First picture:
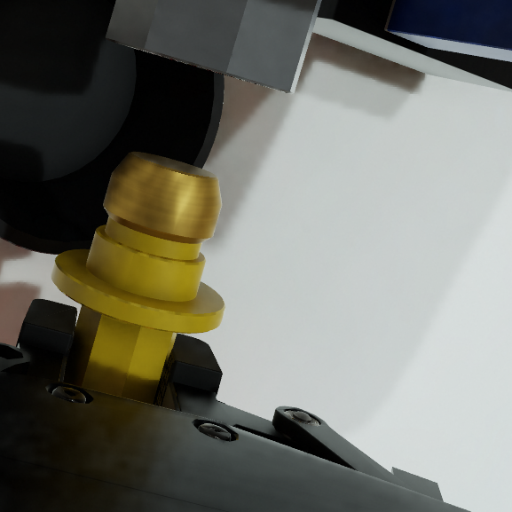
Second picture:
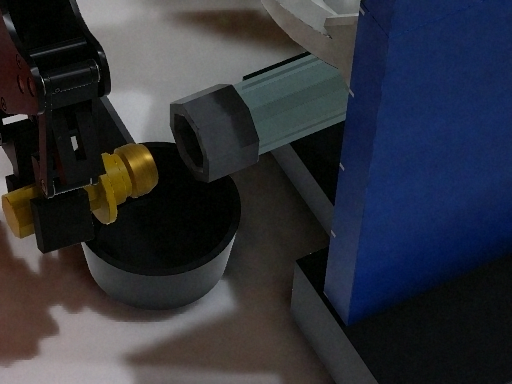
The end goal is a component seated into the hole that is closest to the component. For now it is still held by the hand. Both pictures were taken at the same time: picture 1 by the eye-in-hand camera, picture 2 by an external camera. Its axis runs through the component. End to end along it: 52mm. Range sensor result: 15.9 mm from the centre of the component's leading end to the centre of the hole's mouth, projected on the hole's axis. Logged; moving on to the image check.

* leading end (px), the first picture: [173, 164]
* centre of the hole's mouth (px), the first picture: [201, 67]
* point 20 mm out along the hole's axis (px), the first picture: [165, 190]
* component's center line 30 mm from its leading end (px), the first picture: [122, 345]
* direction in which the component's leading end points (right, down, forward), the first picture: [0.27, -0.96, -0.01]
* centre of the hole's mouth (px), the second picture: [188, 143]
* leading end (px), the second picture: [149, 164]
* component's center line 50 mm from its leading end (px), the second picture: [16, 215]
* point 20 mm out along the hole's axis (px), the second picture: [136, 163]
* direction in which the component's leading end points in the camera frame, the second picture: [0.87, -0.35, 0.34]
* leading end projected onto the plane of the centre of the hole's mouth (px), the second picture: [190, 147]
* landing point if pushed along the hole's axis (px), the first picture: [202, 68]
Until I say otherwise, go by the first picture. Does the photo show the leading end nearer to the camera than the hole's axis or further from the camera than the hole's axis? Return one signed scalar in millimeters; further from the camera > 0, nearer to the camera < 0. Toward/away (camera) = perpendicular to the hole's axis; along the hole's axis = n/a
2
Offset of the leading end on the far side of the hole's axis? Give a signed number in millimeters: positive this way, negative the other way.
2
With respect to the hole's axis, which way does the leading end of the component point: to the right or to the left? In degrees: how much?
left, 1°
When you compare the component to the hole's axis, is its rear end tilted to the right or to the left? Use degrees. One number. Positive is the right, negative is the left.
1
